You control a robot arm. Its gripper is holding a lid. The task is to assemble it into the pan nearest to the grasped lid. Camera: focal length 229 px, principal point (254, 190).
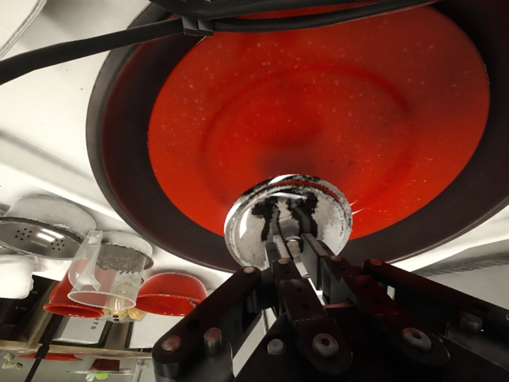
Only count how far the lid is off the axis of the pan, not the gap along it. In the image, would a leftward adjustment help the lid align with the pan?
No

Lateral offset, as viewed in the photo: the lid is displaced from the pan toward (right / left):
Left

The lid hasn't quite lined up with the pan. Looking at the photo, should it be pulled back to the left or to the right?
It should be pulled back to the right.

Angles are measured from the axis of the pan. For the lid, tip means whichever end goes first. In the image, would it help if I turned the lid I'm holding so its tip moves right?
Yes

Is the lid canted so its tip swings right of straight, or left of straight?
Left

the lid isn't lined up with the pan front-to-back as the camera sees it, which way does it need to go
back, away from the camera

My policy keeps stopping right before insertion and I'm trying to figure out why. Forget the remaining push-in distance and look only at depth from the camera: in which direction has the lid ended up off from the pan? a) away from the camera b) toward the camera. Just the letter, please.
b

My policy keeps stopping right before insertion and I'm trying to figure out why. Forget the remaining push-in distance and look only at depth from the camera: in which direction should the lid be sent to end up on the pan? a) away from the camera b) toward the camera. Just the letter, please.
a

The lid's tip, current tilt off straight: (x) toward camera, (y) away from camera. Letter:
y
